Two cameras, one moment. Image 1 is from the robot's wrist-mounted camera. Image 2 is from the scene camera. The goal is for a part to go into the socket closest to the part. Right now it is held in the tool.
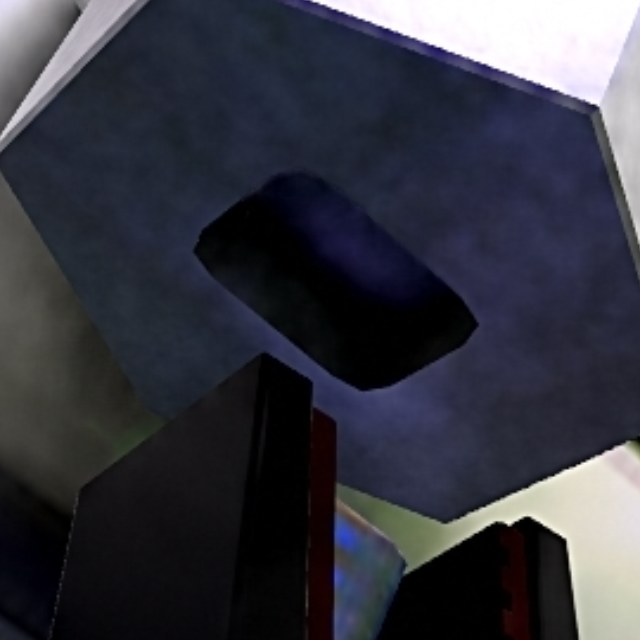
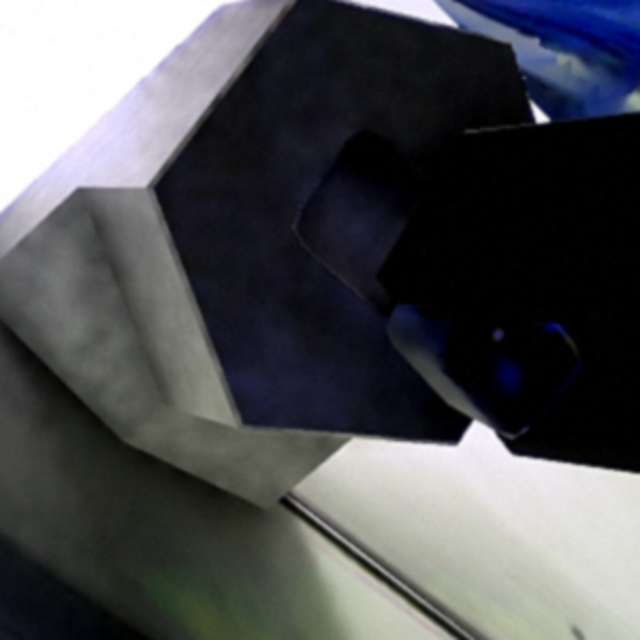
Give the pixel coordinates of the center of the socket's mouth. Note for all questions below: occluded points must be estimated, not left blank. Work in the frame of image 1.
(333, 287)
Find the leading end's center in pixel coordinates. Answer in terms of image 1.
(301, 511)
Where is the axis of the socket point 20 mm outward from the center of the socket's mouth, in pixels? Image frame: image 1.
(244, 472)
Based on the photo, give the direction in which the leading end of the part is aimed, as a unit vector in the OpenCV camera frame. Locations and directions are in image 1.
[0.36, -0.86, 0.37]
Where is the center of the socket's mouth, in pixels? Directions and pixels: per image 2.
(383, 226)
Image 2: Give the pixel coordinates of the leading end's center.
(454, 330)
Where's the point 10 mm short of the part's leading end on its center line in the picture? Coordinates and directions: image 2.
(496, 350)
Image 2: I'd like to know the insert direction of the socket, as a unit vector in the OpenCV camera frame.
[-0.56, -0.05, 0.83]
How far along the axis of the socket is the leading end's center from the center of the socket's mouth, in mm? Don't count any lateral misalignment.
13.8 mm
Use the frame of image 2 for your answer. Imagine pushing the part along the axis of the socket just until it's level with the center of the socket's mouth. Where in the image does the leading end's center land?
(397, 322)
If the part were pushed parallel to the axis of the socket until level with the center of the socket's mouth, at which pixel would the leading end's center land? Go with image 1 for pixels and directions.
(356, 389)
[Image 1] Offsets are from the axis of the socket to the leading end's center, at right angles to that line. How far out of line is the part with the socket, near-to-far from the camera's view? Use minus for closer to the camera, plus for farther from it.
+10.9 mm
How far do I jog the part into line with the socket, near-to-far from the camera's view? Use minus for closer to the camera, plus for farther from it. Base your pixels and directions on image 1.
-10.9 mm
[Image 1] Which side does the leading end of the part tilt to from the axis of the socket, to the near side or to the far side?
near side
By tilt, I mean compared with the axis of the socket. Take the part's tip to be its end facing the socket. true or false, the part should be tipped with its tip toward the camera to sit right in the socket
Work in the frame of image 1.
false
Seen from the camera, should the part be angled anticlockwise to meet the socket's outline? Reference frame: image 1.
Yes
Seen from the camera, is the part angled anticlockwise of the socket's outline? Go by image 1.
No
